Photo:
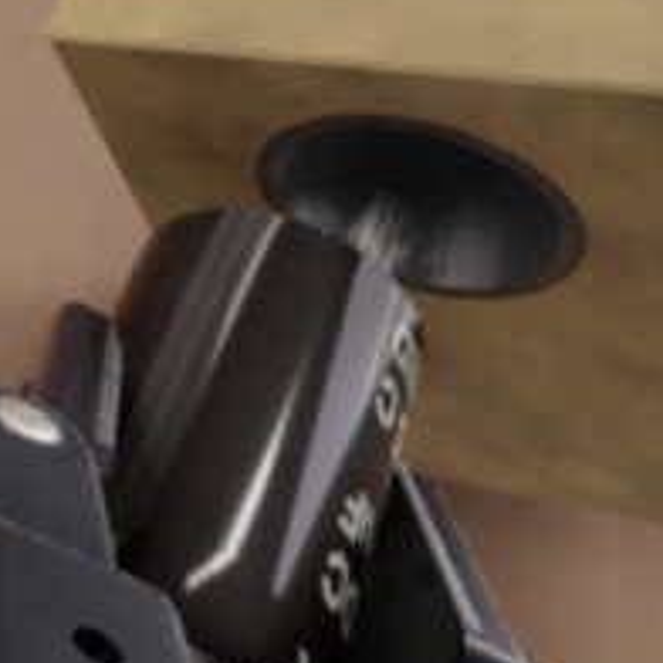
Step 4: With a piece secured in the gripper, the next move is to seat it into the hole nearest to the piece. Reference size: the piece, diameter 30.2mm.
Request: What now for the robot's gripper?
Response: Tilt the piece's rear end 2° right and 11° away from the camera, pivoting on its leading end. Shift the piece 10.8 mm right. Then push it straight in.
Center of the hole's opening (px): (415, 213)
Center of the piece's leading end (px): (279, 306)
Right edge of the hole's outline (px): (560, 256)
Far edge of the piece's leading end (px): (259, 386)
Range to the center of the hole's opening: 14.8 cm

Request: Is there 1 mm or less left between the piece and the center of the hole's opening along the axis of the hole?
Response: No
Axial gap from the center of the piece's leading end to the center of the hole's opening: 15.0 mm
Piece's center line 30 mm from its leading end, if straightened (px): (186, 604)
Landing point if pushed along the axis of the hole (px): (317, 182)
